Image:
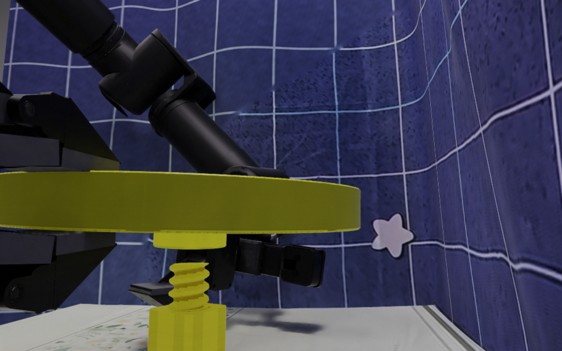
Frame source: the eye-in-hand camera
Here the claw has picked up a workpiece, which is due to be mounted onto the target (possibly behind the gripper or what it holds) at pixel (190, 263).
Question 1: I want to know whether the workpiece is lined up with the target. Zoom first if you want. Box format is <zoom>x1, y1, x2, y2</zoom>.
<zoom>130, 170, 250, 290</zoom>
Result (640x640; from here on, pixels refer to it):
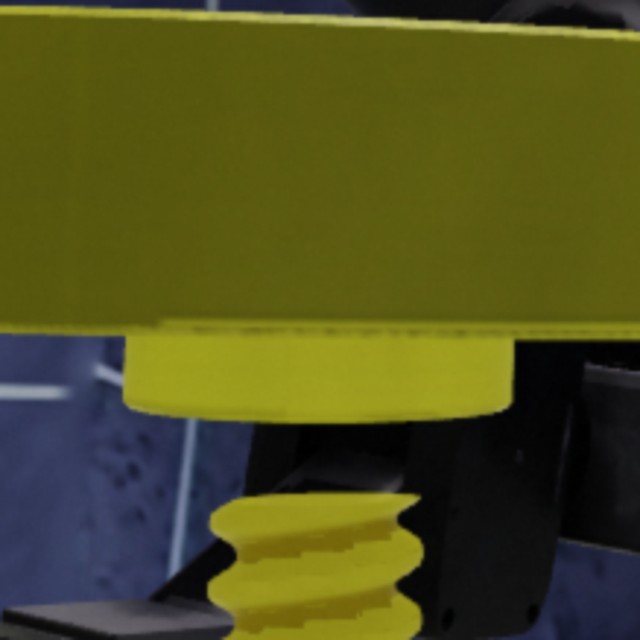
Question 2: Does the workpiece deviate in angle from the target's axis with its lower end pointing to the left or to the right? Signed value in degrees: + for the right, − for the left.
-1
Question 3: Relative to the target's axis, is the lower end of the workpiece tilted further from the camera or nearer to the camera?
further
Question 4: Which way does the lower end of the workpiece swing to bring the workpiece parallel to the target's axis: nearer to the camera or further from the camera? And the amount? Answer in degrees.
4° nearer
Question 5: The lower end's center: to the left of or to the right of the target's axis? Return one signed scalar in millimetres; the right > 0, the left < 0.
0
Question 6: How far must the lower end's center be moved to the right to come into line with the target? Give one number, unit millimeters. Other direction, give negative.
0
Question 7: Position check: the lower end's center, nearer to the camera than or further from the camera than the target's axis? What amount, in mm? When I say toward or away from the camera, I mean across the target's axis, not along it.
Can't tell exactly from this view: probably between 8 mm nearer and 11 mm further. A closer look or another angle would help.
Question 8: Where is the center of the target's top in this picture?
[319, 499]
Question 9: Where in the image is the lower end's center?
[320, 405]
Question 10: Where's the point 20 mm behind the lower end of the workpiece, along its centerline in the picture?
[328, 220]
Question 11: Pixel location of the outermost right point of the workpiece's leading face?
[510, 405]
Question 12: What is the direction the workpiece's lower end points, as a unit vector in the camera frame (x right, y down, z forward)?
[-0.02, 1.00, -0.09]
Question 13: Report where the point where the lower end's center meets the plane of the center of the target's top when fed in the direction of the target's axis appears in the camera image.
[318, 494]
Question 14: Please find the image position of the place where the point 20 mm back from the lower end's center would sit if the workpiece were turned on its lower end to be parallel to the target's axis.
[325, 220]
